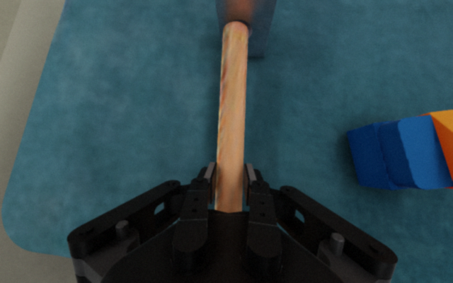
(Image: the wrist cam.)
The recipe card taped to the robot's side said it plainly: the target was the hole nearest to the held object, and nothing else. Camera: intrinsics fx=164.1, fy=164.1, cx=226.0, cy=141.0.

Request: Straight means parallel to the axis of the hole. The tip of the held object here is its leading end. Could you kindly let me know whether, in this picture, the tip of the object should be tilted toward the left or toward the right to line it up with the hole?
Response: The tip should be tilted toward the right.

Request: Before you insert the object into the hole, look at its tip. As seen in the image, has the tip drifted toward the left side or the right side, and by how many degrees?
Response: The left side, 3.8 degrees

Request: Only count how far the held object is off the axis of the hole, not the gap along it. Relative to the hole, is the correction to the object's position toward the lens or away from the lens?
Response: Away from the lens

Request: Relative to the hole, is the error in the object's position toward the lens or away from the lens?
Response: Toward the lens

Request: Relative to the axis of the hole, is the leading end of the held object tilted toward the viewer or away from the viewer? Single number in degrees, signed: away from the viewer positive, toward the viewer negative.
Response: -4.0

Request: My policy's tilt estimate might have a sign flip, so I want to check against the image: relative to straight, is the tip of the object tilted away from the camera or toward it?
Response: The tip is tilted toward the camera.

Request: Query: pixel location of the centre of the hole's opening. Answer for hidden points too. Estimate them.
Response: (239, 31)

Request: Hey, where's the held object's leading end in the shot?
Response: (235, 30)

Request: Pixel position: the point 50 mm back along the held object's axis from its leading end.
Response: (233, 76)

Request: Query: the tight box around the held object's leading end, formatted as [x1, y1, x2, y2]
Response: [223, 20, 248, 39]

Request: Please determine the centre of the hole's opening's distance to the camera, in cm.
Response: 21.5 cm

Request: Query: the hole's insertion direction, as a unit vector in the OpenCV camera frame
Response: [0.11, -0.98, 0.15]

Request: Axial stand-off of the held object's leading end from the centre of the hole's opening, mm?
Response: 6.1 mm

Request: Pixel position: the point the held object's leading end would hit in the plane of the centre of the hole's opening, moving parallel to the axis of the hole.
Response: (236, 25)
